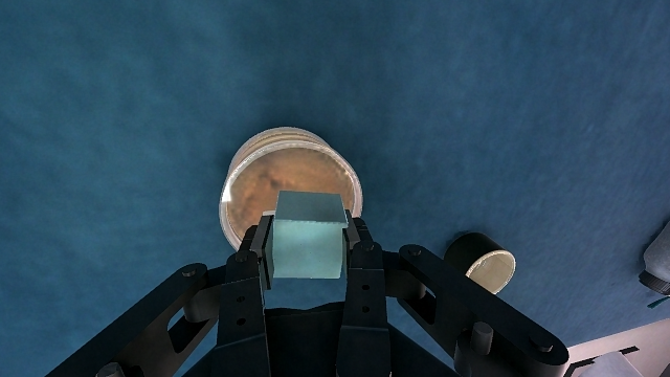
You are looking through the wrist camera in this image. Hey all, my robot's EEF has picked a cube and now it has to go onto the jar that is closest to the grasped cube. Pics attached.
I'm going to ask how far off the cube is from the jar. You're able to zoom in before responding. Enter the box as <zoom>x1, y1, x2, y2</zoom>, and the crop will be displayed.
<zoom>120, 70, 400, 350</zoom>
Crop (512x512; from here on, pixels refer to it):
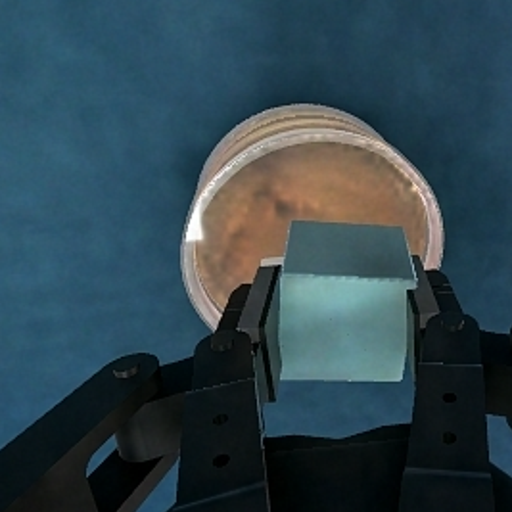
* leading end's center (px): (343, 270)
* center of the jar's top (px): (321, 260)
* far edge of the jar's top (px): (355, 357)
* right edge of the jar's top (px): (442, 218)
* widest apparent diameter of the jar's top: 266 px
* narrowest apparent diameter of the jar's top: 231 px
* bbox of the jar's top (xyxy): [182, 131, 444, 366]
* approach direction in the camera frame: [-0.26, -0.39, 0.88]
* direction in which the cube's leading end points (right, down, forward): [-0.10, -0.45, 0.89]
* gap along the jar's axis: 8 mm
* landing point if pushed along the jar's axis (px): (339, 259)
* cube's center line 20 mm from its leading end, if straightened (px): (355, 303)
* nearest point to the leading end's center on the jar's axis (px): (324, 271)
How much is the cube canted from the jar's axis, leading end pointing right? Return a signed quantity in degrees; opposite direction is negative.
10
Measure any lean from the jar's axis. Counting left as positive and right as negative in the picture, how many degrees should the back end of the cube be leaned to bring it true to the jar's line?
-10°
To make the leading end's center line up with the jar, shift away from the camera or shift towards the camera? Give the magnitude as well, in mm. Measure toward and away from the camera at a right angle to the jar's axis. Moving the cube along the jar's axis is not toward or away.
2 mm towards
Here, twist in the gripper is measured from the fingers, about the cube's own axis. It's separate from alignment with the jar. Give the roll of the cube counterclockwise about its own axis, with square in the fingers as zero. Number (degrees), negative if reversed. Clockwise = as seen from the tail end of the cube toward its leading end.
-8
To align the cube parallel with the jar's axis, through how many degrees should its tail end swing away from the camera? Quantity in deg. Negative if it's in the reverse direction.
-1
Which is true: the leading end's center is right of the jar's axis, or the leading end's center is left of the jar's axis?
right
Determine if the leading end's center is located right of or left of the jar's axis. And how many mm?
6 mm right
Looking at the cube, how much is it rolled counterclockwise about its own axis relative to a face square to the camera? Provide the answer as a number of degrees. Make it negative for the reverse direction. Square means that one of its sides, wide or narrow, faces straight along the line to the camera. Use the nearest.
-5
